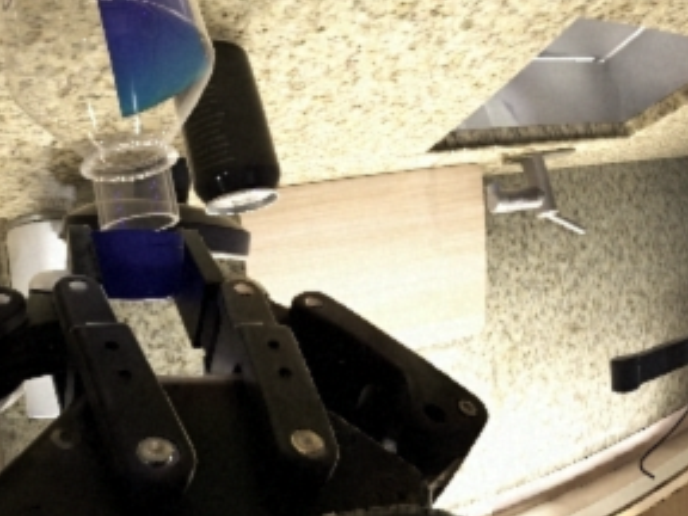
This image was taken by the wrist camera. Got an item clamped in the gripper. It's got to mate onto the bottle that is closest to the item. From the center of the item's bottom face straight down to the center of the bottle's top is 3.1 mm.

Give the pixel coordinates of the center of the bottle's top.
(140, 225)

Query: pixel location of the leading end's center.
(135, 234)

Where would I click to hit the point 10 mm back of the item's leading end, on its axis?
(134, 266)

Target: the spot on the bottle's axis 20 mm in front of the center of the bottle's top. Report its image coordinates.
(150, 288)

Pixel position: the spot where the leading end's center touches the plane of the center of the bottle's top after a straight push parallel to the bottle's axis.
(133, 224)

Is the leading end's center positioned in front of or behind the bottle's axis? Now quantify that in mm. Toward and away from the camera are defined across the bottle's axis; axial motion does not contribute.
Hard to tell from this view: probably between 6.0 mm in front and 7.0 mm behind. A closer look or another angle would help.

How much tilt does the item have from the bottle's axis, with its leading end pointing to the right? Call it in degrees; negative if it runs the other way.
+10

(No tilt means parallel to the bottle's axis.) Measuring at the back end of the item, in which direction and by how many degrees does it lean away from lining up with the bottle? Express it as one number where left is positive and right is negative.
+10°

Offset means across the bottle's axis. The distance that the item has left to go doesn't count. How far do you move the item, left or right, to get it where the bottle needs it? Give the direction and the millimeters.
2.0 mm right

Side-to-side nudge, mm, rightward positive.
2.0 mm

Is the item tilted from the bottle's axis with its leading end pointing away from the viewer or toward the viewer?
Toward

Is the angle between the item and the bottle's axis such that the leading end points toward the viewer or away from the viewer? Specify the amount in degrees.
7 degrees toward
